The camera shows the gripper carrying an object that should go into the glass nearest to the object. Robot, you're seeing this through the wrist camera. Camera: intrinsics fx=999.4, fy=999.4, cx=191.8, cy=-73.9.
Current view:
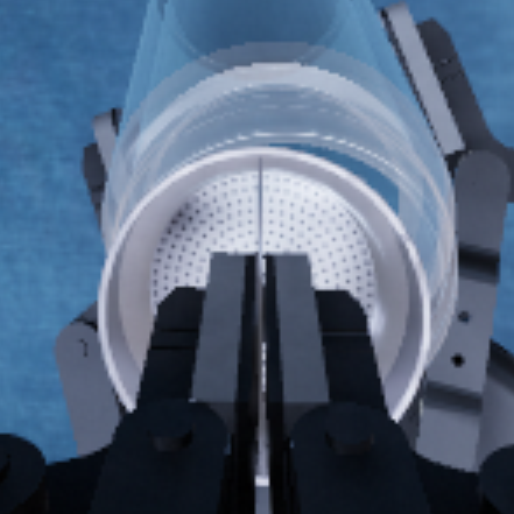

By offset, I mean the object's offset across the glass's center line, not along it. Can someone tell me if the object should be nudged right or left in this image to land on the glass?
It should be nudged right.
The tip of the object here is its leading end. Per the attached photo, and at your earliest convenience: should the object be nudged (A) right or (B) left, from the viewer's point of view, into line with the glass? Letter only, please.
A
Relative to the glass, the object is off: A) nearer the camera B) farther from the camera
A
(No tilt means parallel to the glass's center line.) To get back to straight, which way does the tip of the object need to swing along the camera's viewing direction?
Toward the camera
